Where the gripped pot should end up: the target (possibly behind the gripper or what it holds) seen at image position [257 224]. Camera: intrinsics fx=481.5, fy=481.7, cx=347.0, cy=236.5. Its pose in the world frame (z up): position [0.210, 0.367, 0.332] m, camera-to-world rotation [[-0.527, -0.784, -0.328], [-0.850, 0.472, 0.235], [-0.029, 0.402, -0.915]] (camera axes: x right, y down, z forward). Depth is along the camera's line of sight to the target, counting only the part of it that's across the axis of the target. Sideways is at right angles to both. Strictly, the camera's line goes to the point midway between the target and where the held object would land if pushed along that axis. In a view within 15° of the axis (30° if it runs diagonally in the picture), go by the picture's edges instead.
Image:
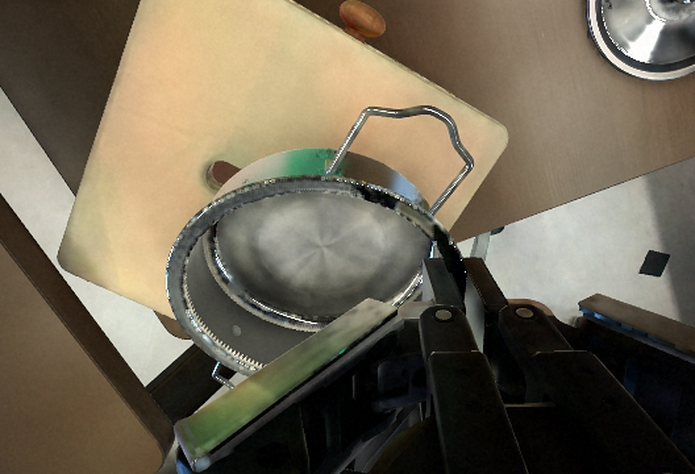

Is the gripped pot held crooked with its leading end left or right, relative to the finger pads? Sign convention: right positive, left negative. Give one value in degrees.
-0.4

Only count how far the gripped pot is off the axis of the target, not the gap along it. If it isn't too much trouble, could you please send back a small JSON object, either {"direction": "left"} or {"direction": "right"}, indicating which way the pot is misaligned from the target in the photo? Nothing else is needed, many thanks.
{"direction": "right"}

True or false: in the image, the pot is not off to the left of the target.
True

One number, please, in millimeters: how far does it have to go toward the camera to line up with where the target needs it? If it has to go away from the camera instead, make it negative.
-12.6 mm

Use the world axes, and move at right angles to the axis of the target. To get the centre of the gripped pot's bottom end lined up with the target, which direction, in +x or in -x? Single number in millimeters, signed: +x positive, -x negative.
14.0

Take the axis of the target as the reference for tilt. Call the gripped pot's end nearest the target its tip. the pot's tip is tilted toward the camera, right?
yes

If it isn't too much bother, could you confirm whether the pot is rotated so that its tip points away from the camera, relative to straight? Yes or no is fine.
No

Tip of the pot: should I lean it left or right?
Right.

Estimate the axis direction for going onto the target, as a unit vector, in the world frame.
[0.00, 0.00, -1.00]
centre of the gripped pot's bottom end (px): (322, 245)
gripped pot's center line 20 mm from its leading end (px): (319, 281)
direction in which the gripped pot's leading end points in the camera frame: [0.00, -0.63, 0.78]
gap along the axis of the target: 25.1 mm
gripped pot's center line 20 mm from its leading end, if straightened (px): (317, 269)
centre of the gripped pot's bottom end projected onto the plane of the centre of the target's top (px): (326, 221)
